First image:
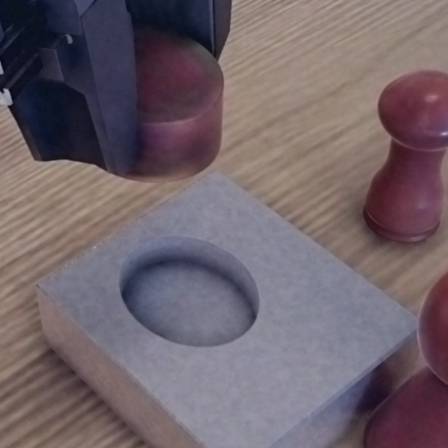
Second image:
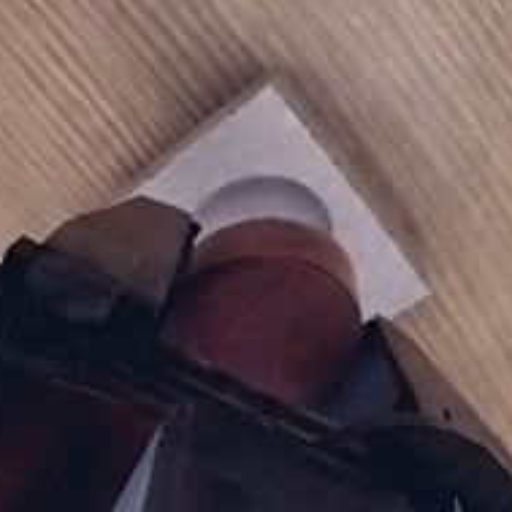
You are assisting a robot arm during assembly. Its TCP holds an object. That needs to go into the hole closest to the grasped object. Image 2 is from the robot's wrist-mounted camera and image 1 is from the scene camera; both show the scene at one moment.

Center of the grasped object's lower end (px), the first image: [144, 131]
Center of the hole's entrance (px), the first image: [188, 289]
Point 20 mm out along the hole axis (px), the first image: [189, 241]
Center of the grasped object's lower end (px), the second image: [256, 304]
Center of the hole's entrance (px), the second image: [255, 244]
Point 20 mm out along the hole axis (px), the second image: [248, 277]
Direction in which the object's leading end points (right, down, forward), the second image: [0.13, -0.51, 0.85]
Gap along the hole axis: 55.0 mm
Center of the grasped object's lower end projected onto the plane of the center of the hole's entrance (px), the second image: [274, 206]
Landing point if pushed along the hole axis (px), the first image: [148, 277]
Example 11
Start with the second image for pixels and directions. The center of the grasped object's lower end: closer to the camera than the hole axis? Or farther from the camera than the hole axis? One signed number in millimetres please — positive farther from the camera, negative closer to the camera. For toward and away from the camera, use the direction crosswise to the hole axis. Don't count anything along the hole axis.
-11.8
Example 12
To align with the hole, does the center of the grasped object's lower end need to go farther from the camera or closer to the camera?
Farther
